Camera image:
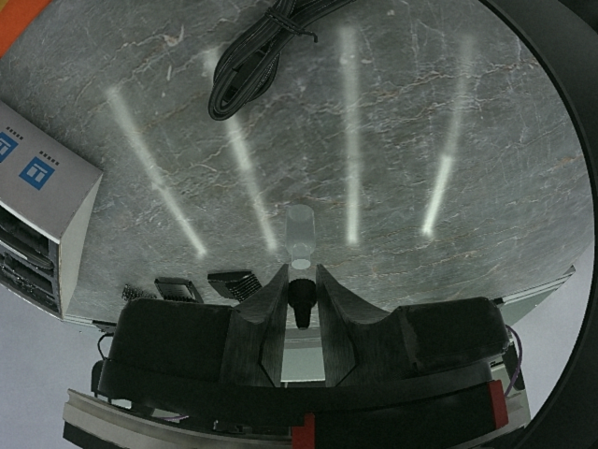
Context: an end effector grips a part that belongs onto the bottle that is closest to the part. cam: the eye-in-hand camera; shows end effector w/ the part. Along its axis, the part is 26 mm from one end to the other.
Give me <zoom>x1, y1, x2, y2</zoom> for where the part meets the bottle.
<zoom>240, 220, 380, 360</zoom>
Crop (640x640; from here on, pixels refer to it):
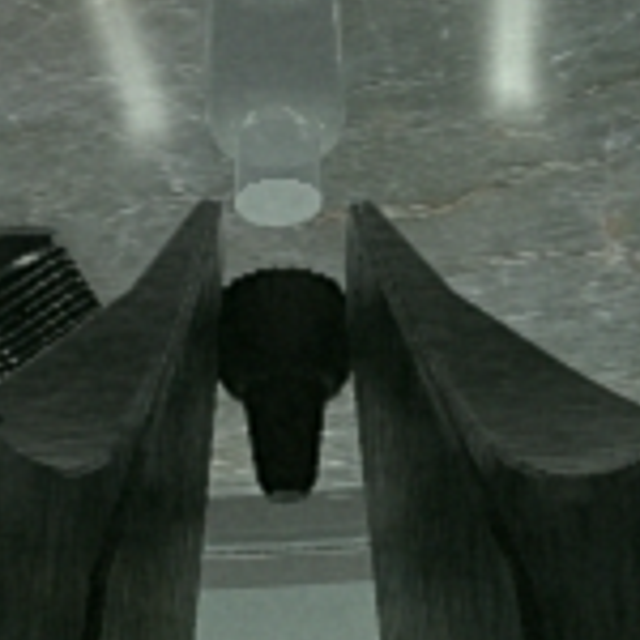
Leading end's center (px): (282, 297)
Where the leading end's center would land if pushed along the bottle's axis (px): (279, 172)
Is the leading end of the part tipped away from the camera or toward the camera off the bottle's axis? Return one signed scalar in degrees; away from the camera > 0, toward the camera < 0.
-0.1
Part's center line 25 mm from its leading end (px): (287, 493)
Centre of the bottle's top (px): (278, 203)
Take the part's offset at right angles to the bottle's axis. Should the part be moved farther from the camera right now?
Yes
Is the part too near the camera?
Yes
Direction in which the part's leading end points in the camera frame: [-0.02, -0.75, 0.66]
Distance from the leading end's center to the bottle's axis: 0.7 cm
